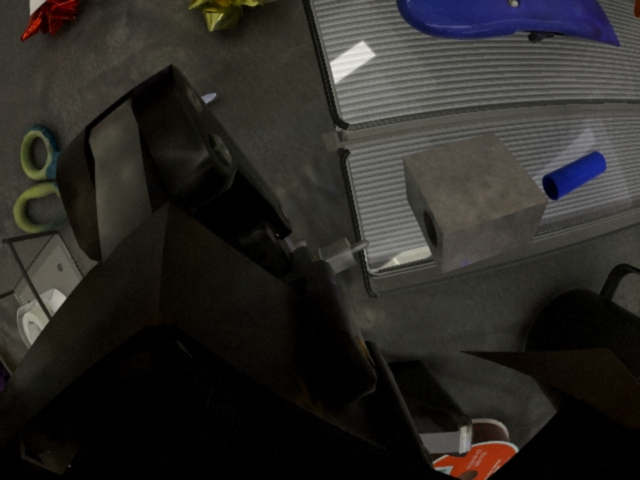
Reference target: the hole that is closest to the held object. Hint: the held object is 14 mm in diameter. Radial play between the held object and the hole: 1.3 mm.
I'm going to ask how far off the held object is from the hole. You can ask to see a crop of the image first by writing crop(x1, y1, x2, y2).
crop(310, 160, 460, 310)
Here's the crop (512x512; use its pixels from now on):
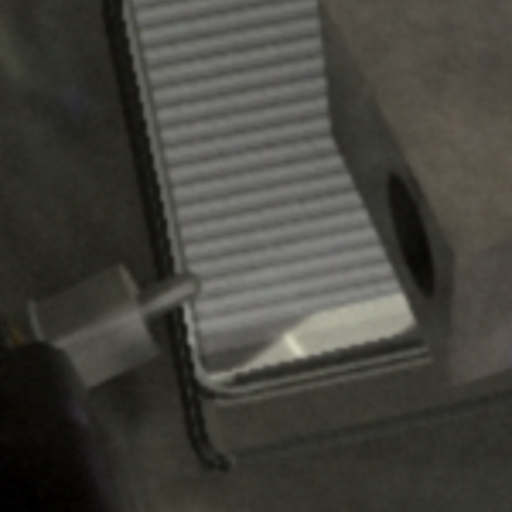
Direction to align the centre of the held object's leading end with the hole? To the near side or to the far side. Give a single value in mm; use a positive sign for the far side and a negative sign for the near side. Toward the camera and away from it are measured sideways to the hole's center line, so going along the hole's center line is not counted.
3
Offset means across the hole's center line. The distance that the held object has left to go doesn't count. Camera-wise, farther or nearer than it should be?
Nearer
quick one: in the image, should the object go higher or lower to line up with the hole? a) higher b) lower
b
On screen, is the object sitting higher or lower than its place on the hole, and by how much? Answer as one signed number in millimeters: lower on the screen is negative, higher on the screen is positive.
+2 mm
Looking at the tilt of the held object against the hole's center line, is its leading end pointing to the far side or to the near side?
Near side
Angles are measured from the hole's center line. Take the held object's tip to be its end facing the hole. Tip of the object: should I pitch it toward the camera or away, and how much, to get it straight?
Away, 4.4°
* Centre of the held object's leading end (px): [201, 278]
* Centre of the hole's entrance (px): [410, 235]
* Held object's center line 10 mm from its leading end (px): [129, 314]
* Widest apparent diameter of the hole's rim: 131 px
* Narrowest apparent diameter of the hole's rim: 28 px
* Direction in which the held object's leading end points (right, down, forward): [0.88, -0.44, -0.18]
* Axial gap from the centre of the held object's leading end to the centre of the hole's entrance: 28 mm
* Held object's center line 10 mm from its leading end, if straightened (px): [123, 302]
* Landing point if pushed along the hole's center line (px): [409, 214]
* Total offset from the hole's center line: 4 mm
